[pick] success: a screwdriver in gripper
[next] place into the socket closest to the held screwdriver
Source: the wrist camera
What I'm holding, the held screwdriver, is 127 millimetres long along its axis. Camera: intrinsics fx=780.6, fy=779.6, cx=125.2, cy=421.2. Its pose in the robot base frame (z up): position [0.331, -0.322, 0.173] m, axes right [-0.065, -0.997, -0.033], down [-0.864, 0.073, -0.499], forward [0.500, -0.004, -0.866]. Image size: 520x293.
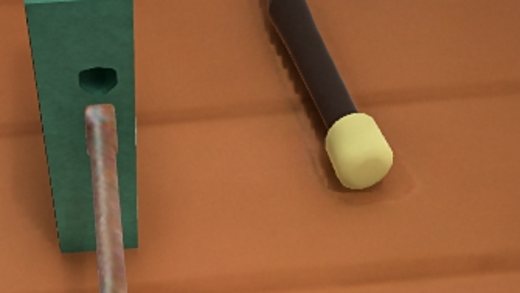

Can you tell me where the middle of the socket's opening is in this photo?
[98, 81]

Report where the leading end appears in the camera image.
[99, 108]

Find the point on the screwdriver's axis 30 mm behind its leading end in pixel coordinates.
[110, 248]

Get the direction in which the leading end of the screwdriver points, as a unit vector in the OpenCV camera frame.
[-0.07, -0.90, 0.42]

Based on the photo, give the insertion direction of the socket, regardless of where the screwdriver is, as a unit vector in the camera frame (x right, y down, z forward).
[-0.07, -0.86, 0.50]

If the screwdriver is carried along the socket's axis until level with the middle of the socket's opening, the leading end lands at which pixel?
[96, 73]

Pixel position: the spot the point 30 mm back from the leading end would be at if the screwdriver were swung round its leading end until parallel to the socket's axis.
[108, 237]

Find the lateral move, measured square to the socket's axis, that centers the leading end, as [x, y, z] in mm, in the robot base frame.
[0.0, -0.1, -1.8]

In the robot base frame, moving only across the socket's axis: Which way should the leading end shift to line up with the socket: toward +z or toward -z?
-z

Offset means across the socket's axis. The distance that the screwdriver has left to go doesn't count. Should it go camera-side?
No.

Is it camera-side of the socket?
Yes.

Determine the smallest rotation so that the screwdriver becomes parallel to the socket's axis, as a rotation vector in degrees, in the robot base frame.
[0, 5, 0]

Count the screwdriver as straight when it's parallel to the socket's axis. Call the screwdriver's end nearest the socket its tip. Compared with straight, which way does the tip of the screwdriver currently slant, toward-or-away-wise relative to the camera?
Toward the camera

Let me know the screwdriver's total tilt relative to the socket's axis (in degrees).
5°
